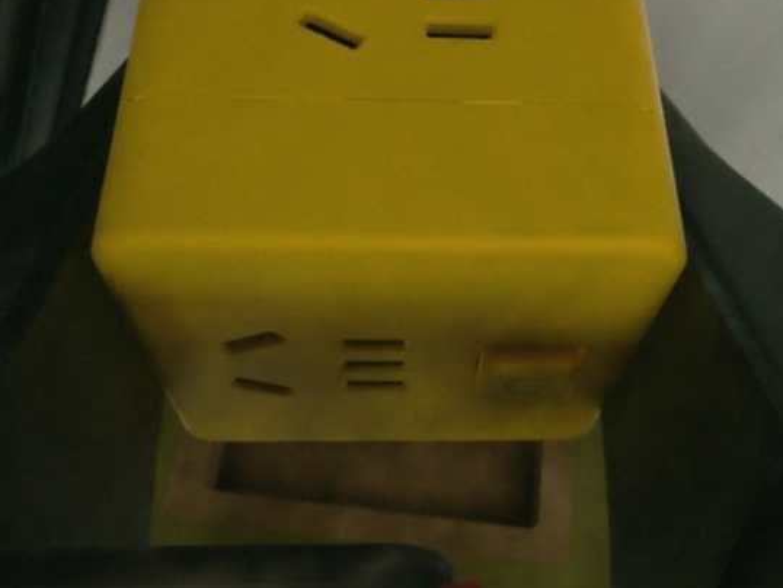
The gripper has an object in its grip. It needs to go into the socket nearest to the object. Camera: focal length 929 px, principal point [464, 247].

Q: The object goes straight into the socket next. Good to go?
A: Not yet. Turn the object 7° clockwise, as seen from its back end. Then push it straight in.
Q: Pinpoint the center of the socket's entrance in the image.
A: [392, 356]
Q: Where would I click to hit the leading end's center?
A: [393, 273]
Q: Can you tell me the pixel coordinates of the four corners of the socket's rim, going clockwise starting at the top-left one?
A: [269, 209], [555, 245], [538, 529], [200, 488]
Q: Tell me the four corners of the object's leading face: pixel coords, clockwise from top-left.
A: [237, 129], [548, 136], [576, 442], [201, 444]
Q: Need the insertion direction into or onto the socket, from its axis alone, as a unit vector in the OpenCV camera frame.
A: [-0.07, 0.50, 0.86]
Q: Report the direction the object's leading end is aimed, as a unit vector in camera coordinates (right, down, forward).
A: [-0.08, 0.50, 0.86]
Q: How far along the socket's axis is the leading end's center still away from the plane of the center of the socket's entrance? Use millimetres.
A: 35.8 mm
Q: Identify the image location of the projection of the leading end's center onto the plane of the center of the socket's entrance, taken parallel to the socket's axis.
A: [392, 358]
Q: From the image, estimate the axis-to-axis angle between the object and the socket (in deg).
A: 0°
